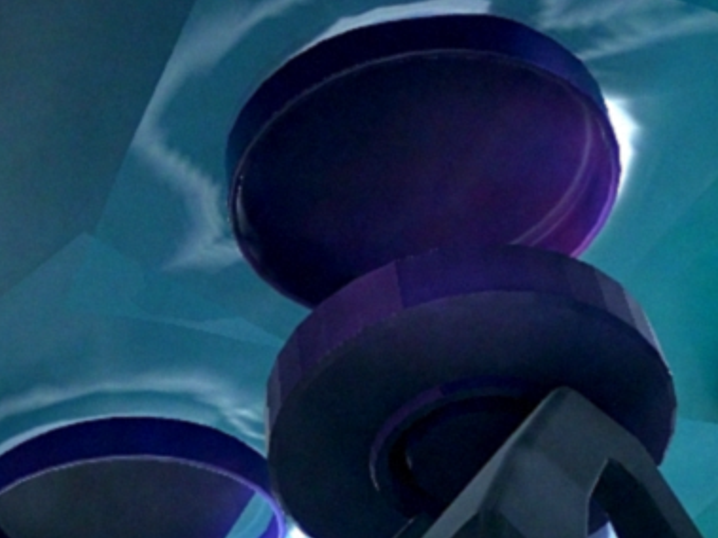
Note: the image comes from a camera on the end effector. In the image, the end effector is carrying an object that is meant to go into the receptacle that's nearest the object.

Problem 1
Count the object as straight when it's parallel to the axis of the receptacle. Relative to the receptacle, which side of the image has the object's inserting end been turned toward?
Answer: Left

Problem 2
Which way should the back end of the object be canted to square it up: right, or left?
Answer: It should be canted left.

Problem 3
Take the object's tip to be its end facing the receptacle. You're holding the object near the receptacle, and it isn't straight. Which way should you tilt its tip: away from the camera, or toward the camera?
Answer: toward

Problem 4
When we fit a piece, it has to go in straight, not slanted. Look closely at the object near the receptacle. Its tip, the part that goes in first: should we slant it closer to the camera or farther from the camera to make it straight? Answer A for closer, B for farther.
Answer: A
